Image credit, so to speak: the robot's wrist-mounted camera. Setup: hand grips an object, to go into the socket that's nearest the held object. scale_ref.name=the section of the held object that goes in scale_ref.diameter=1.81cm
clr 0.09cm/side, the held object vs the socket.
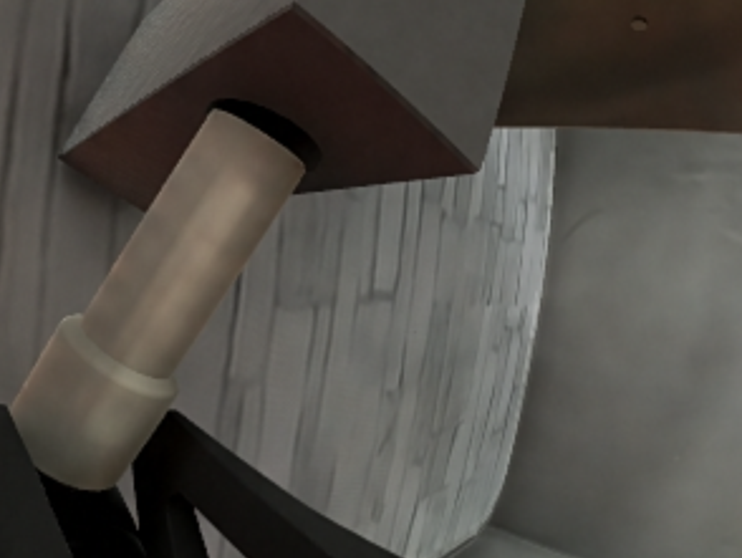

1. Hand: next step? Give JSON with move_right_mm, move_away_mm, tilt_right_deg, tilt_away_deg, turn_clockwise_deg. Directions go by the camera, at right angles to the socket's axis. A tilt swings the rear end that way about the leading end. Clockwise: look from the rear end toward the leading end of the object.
{"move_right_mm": 0.4, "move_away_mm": 7.5, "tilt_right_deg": 6, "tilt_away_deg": -16, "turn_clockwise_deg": 0}
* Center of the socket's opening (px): (263, 137)
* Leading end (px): (260, 138)
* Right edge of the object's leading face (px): (306, 168)
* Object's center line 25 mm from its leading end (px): (165, 286)
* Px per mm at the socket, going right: 6.4
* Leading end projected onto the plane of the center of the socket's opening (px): (270, 118)
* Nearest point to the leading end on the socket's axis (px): (253, 156)
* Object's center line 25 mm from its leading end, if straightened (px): (180, 297)
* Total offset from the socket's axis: 7.5 mm
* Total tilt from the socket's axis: 17 deg
